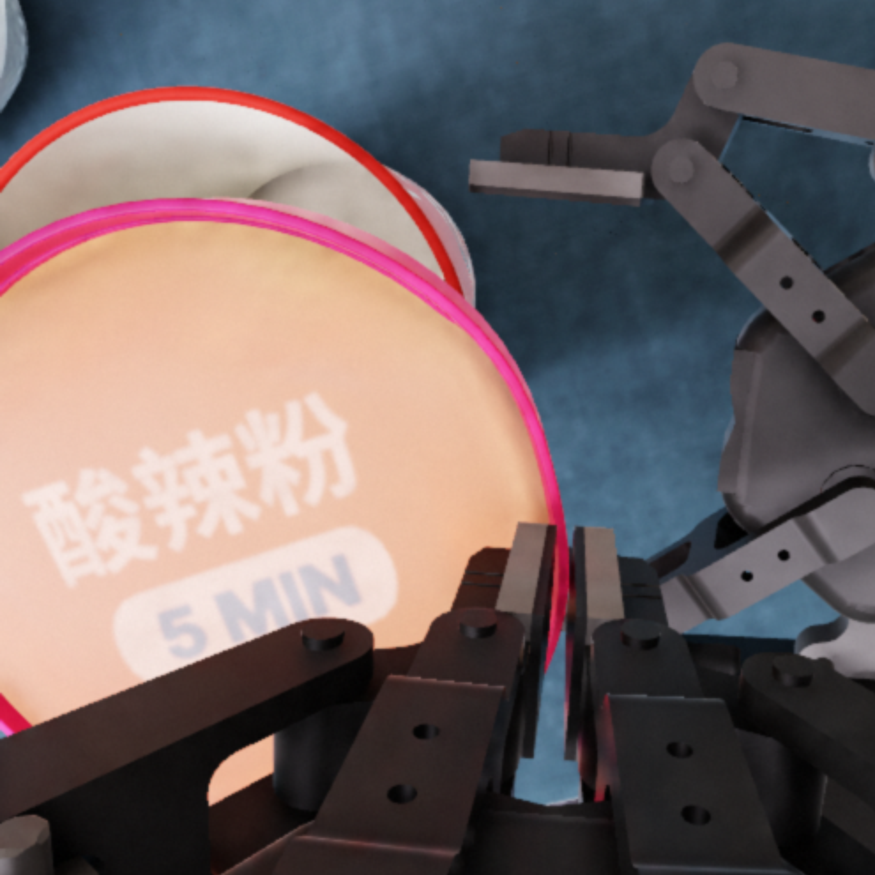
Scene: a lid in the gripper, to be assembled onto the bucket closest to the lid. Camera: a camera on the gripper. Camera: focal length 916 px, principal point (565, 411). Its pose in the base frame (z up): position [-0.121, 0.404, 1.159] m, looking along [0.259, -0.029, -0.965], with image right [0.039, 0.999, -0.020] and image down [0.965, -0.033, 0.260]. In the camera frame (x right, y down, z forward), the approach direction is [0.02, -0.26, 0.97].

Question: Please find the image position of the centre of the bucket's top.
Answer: (207, 373)

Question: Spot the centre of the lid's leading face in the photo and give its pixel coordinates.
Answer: (251, 528)

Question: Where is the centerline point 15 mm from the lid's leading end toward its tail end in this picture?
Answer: (221, 559)

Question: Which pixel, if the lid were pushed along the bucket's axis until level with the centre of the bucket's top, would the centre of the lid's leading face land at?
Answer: (287, 488)

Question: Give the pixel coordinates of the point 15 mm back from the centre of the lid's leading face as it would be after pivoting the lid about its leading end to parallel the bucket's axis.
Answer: (220, 562)

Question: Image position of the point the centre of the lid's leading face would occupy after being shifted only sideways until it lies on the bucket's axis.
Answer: (159, 400)

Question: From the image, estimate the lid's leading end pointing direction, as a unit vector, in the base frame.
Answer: [0.03, -0.01, -1.00]

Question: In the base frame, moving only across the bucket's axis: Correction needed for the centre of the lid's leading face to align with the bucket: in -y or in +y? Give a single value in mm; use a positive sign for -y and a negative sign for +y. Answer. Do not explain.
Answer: 13.6

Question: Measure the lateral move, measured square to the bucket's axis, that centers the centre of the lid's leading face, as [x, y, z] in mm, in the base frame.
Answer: [-25.5, -13.6, 0.0]

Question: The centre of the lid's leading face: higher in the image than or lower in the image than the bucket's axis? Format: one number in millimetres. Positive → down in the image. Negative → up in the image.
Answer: 24.9

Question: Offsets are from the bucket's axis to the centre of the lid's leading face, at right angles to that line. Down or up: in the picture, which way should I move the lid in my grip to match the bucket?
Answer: up

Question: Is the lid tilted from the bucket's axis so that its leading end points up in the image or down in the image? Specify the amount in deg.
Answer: Down, 1°
